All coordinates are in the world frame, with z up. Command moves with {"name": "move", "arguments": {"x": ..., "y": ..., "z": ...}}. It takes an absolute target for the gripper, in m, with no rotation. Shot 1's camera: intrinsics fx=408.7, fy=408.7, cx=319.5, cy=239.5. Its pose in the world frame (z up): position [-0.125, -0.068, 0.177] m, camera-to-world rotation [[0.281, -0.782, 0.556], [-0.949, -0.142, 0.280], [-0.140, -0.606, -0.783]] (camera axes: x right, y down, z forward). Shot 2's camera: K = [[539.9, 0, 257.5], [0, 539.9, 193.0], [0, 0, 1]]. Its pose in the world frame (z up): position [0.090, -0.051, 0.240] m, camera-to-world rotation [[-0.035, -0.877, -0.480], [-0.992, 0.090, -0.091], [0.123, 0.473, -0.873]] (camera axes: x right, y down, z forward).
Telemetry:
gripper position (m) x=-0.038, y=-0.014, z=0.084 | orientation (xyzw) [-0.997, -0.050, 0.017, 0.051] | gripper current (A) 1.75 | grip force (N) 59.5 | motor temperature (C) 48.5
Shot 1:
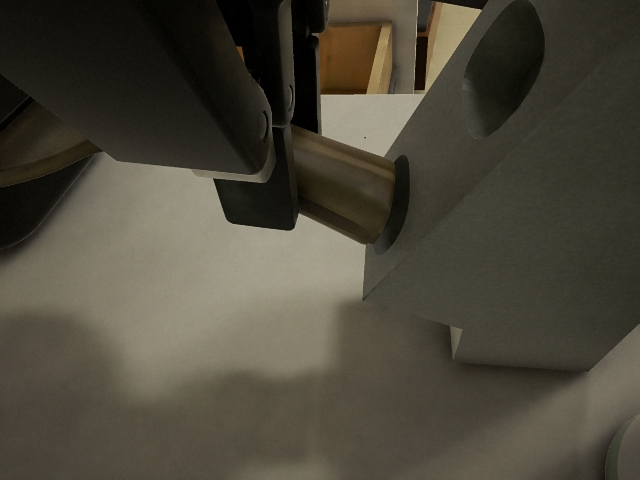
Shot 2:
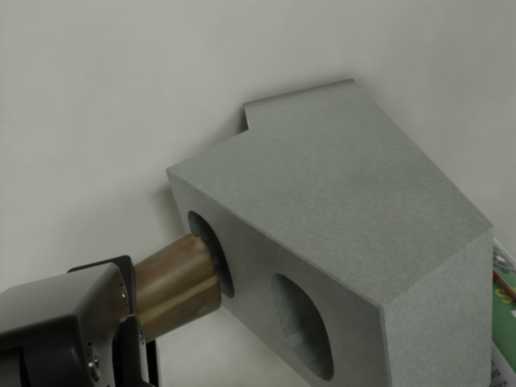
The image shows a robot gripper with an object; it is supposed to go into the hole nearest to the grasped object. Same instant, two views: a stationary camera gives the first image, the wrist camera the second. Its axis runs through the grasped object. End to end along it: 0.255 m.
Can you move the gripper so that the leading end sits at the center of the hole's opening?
{"name": "move", "arguments": {"x": -0.034, "y": -0.016, "z": 0.080}}
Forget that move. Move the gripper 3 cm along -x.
{"name": "move", "arguments": {"x": -0.068, "y": -0.014, "z": 0.084}}
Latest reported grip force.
59.5 N
